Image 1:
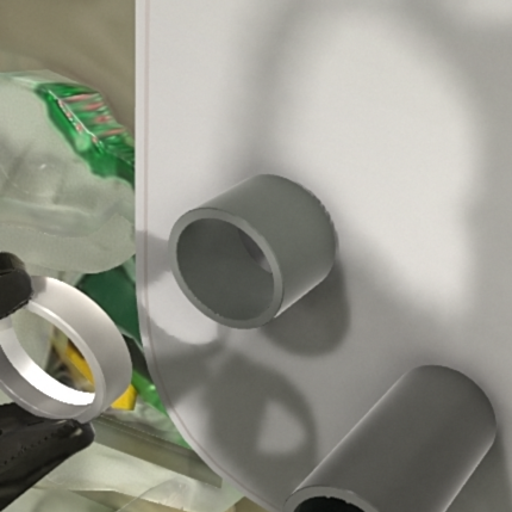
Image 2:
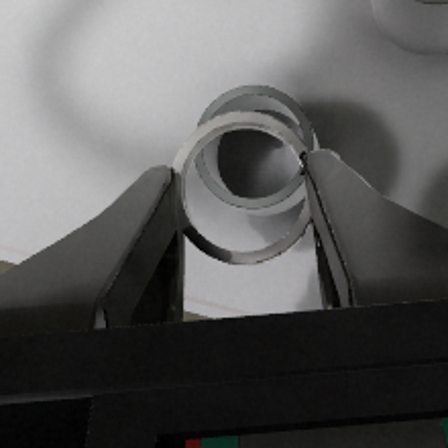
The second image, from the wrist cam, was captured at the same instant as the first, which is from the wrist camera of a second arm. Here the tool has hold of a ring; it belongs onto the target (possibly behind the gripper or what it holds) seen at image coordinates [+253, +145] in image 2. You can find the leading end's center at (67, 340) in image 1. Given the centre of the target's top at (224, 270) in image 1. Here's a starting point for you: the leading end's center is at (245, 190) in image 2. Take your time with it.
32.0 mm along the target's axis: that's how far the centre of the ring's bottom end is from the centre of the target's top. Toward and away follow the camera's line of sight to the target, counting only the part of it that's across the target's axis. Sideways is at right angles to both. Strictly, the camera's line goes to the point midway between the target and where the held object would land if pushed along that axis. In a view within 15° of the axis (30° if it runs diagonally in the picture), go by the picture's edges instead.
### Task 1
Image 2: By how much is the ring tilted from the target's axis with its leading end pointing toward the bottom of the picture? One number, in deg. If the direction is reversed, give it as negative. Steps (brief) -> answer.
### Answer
Leading end at (245, 190)
10 mm back along its center line: (242, 184)
If it were straight, that would be at (238, 185)
The difference has a component of 0.4 px toward the top of the picture
At about 5.94 px/mm, that's 0.4 / 5.94 = 0.1 mm
Its tail end leans asin(0.1 / 10) = 1° that way, so its leading end points toward the bottom of the picture
=> 1
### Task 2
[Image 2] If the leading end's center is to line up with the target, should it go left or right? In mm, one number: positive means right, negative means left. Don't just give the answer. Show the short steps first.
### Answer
Leading end at (245, 190), target at (253, 145)
Gap along the axis ≈ 32.0 mm
Pushed straight on, it lands at (263, 202)
Its miss has a component of 10.7 px right
Scale that way ≈ 4.72 px/mm
Offset = 10.7 / 4.72 = 2.3 mm
=> -2.3
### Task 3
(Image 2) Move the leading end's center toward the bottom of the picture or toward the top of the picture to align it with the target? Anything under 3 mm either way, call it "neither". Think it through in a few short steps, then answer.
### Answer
Leading end at (245, 190), target at (253, 145)
Gap along the axis ≈ 32.0 mm
Pushed straight on, it lands at (263, 202)
Its miss has a component of 57.5 px toward the bottom of the picture
Scale that way ≈ 4.87 px/mm
Offset = 57.5 / 4.87 = 11.8 mm
=> up
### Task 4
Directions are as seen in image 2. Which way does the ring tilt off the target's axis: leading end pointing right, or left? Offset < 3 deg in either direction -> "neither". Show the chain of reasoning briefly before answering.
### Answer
Leading end at (245, 190)
10 mm back along its center line: (242, 184)
If it were straight, that would be at (238, 185)
The difference has a component of 4.0 px right
At about 5.73 px/mm, that's 4.0 / 5.73 = 0.7 mm
Its tail end leans asin(0.7 / 10) = 4° that way, so its leading end points left
=> left
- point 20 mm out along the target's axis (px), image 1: (163, 311)
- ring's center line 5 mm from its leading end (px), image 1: (48, 355)
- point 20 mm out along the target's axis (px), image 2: (241, 133)
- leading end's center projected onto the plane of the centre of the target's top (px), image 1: (175, 273)
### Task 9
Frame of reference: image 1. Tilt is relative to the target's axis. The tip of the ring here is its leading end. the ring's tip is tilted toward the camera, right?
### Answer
yes
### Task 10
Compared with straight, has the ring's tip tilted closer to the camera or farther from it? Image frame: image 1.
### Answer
Closer to the camera.
